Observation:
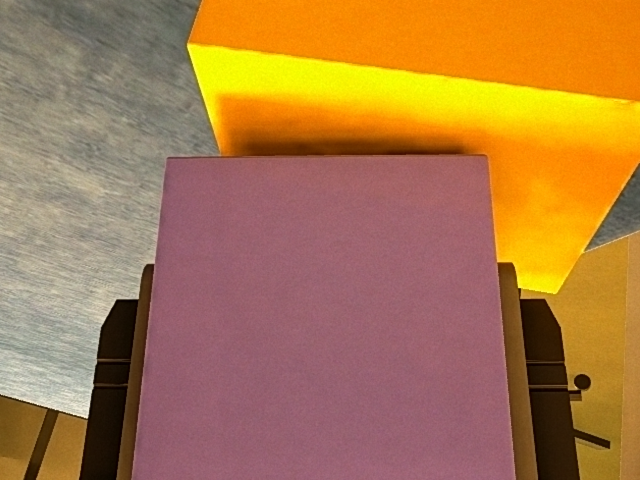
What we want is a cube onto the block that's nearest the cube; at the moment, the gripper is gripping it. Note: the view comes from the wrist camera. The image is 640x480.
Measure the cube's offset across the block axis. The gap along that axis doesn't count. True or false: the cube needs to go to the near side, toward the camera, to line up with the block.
True
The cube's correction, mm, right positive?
12.8 mm
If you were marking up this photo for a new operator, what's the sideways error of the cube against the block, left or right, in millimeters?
Left, 12.8 mm
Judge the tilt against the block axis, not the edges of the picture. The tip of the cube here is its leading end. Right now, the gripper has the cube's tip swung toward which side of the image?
Left
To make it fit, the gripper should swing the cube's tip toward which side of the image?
Right
